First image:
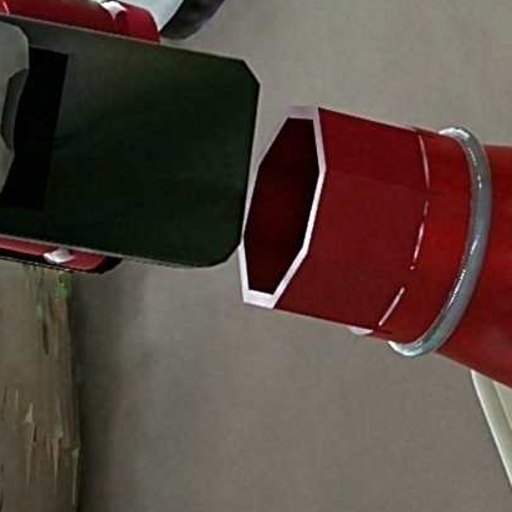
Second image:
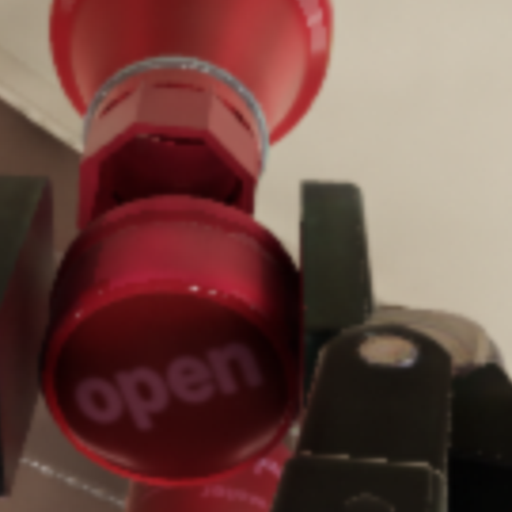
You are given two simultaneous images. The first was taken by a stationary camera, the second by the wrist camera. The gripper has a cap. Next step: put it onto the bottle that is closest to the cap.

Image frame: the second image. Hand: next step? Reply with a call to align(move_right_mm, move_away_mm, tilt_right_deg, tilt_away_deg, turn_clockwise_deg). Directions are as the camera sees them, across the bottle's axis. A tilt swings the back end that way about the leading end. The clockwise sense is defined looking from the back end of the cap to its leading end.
align(-3.1, -2.9, 0, 1, 0)
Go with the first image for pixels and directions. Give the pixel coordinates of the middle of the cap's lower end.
(111, 137)
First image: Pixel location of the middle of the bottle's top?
(280, 205)
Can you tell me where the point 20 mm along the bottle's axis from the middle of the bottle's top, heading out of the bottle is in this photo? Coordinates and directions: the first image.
(111, 165)
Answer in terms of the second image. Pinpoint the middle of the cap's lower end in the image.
(179, 307)
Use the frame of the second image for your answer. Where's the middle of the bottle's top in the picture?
(165, 204)
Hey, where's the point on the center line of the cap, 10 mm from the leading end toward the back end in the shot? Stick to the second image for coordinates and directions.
(174, 352)
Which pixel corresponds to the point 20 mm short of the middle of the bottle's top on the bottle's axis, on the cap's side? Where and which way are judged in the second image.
(154, 283)
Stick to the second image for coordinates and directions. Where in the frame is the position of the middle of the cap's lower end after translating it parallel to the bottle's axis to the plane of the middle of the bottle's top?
(187, 227)
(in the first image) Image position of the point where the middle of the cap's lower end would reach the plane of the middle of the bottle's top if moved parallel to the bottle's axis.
(277, 177)
